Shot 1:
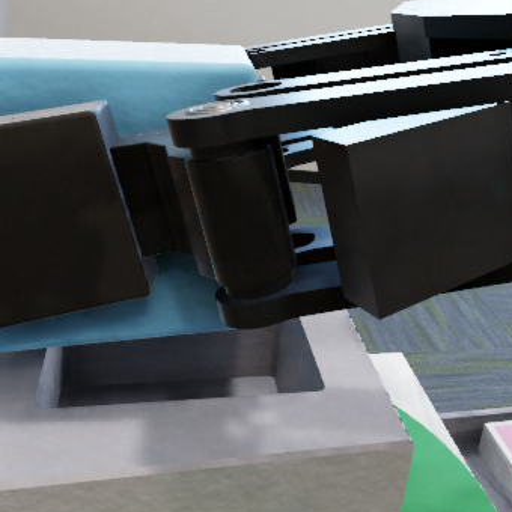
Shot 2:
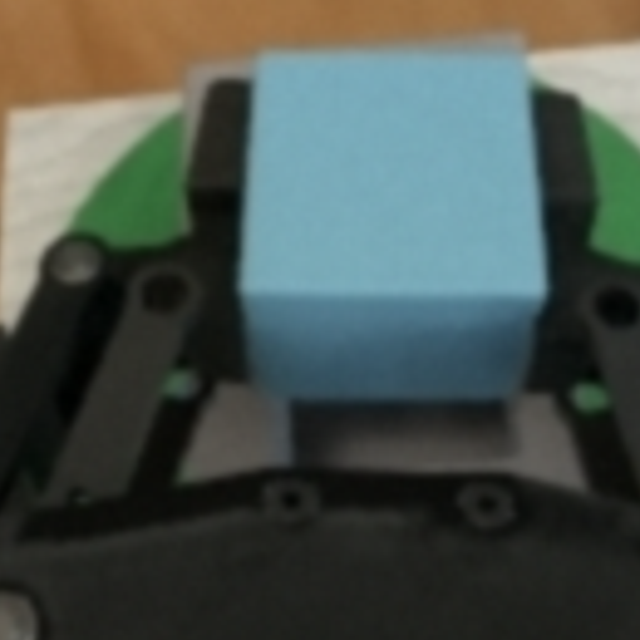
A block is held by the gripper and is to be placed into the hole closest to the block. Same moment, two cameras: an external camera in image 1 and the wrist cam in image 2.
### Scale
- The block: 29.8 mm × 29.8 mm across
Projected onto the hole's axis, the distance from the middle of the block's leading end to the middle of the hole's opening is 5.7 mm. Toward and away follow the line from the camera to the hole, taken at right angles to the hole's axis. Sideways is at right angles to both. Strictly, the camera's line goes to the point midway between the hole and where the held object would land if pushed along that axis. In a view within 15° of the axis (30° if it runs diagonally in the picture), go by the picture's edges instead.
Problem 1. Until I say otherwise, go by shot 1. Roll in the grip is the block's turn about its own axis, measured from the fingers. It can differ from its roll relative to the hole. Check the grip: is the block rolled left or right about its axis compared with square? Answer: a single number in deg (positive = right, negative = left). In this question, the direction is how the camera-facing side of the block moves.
2

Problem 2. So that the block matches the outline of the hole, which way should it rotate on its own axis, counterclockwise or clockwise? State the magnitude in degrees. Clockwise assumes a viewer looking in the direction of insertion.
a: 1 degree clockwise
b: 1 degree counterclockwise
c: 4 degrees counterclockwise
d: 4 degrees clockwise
c

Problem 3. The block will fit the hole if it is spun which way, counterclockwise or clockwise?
counterclockwise

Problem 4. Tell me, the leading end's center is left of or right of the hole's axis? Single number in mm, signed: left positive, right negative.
6.4

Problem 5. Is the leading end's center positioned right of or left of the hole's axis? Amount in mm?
left, 6.4 mm

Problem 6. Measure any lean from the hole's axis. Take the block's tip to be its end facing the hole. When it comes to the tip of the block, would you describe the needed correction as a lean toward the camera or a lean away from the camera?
Away
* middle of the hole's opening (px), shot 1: (186, 331)
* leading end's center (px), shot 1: (135, 290)
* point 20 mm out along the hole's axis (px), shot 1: (198, 189)
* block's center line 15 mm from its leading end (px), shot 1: (124, 175)
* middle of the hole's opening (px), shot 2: (388, 352)
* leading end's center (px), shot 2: (385, 291)
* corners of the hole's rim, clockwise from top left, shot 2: (263, 251), (493, 229), (522, 456), (275, 479)
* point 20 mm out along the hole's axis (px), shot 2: (378, 304)
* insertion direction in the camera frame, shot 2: [0.06, 0.47, 0.88]
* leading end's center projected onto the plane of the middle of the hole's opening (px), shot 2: (387, 304)
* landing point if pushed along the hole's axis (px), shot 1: (132, 330)

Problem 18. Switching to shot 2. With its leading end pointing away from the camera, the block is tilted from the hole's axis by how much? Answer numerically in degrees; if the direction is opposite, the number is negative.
-7

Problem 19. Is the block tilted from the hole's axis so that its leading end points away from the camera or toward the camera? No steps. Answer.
toward
